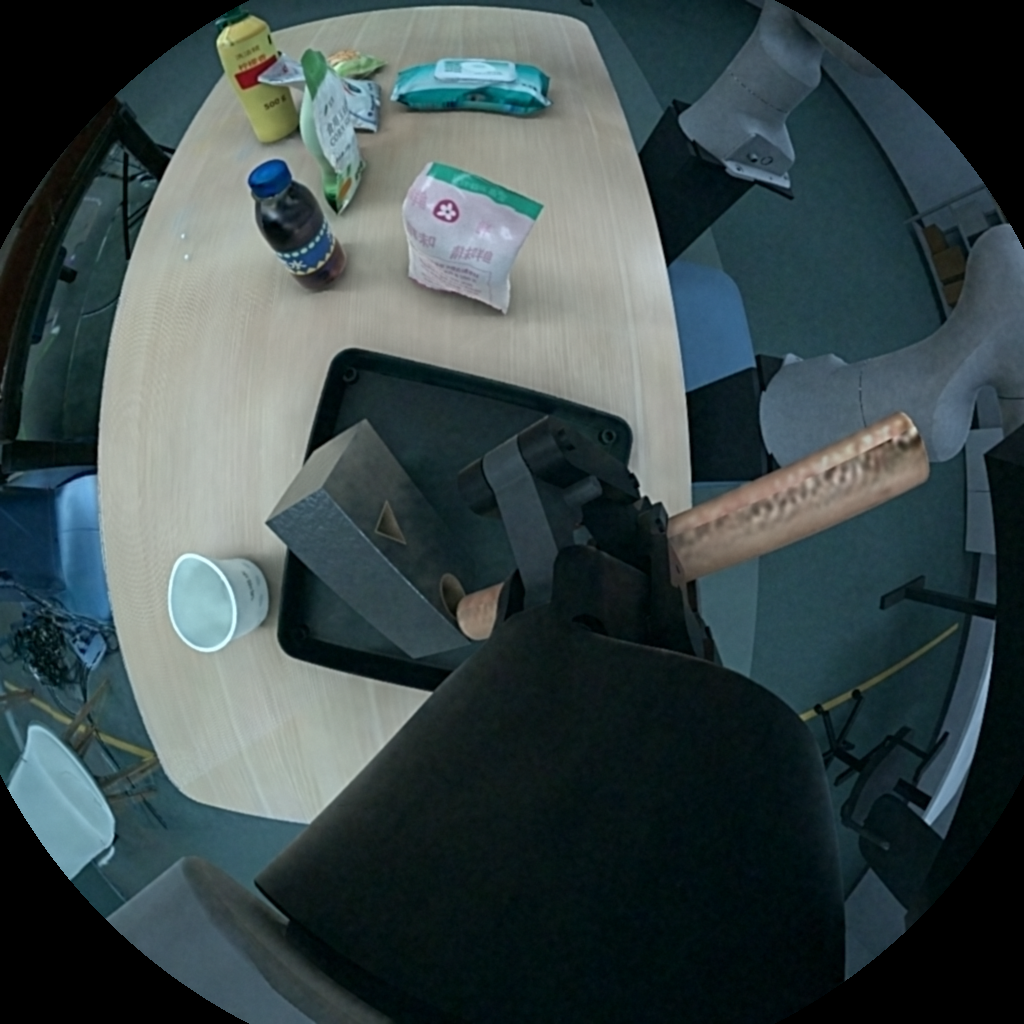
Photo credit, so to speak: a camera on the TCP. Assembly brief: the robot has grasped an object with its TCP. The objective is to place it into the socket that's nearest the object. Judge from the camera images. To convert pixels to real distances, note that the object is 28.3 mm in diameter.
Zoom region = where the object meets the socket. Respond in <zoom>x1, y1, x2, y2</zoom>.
<zoom>360, 520, 550, 710</zoom>
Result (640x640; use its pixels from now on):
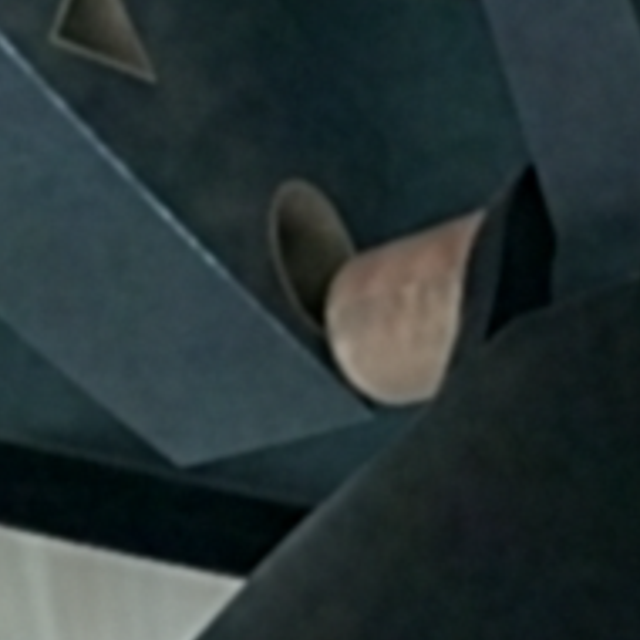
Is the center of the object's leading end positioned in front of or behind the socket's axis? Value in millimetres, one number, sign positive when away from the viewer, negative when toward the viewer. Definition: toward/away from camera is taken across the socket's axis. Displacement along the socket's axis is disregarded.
-13
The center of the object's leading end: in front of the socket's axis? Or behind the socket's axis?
in front
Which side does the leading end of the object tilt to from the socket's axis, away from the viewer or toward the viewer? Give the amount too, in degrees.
away, 21.9°
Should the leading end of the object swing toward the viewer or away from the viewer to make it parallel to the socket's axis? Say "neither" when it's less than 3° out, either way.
toward
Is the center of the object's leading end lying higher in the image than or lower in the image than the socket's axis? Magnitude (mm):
lower, 16 mm
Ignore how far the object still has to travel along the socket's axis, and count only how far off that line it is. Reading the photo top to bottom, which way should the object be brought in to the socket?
Toward the top
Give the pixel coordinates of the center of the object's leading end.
(384, 328)
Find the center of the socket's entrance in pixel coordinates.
(318, 260)
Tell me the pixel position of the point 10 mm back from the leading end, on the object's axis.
(421, 317)
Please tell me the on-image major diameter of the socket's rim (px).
149 px
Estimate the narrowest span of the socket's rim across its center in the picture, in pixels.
68 px
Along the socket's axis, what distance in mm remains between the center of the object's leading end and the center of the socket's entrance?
15 mm
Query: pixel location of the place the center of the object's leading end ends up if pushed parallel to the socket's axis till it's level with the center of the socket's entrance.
(314, 349)
